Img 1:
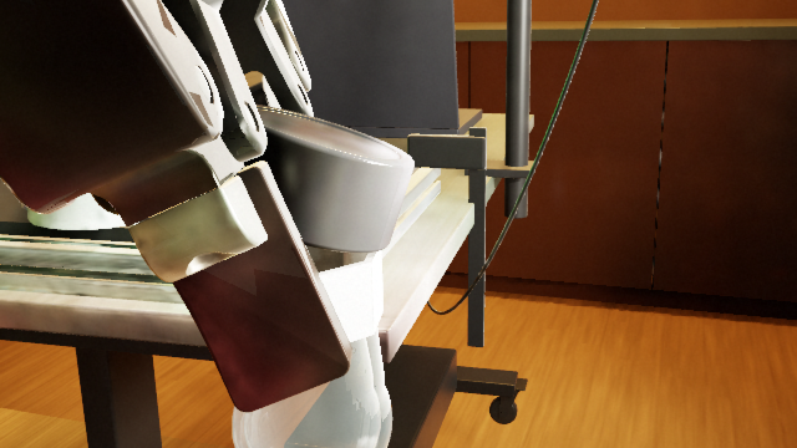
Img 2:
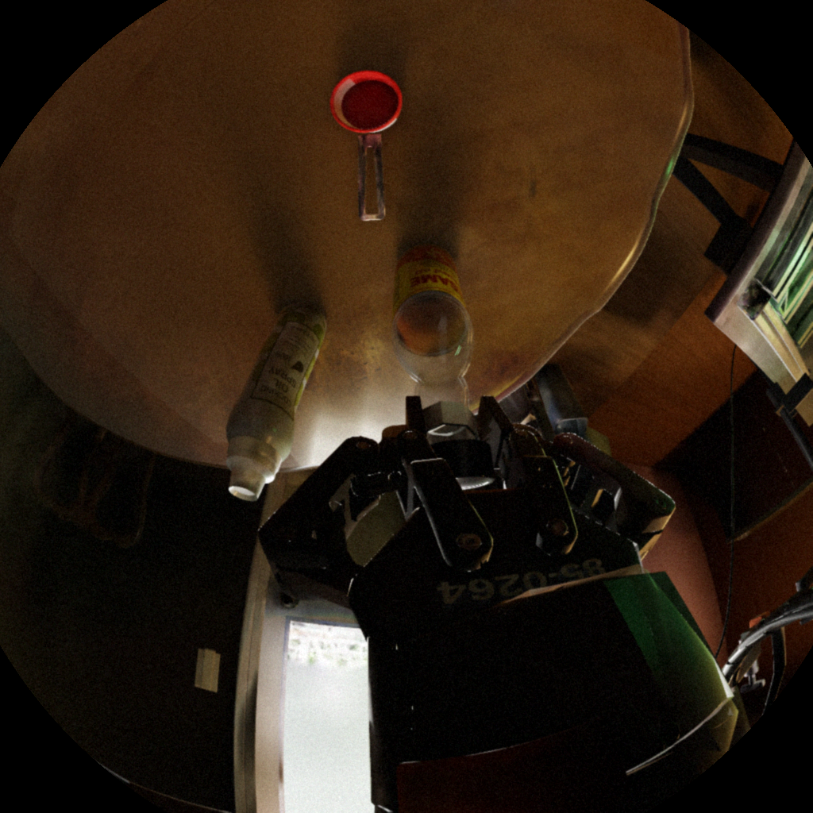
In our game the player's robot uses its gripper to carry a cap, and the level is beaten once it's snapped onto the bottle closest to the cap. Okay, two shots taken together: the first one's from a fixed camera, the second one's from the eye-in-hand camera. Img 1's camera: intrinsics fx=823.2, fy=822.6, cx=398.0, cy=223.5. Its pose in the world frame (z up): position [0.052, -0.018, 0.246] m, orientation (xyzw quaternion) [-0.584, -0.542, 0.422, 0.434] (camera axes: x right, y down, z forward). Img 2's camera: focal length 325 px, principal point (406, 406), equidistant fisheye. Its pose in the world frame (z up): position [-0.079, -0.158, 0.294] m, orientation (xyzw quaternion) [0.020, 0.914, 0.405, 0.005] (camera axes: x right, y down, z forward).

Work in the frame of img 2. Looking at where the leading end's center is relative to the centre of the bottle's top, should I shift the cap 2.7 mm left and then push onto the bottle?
No. Swing the cap's back end 18° to the near side, pivoting on its leading end. Then make that move, and slide it straight on.
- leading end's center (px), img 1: (298, 219)
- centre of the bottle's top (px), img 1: (301, 250)
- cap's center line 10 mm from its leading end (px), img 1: (312, 168)
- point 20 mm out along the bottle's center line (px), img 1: (295, 144)
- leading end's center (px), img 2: (454, 449)
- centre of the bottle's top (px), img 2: (448, 441)
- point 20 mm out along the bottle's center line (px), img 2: (451, 476)
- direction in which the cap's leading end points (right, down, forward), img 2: [-0.04, -0.91, 0.41]
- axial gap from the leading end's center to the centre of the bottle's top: 5.4 mm
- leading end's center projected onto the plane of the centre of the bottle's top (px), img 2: (453, 440)
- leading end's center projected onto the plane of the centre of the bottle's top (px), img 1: (299, 246)
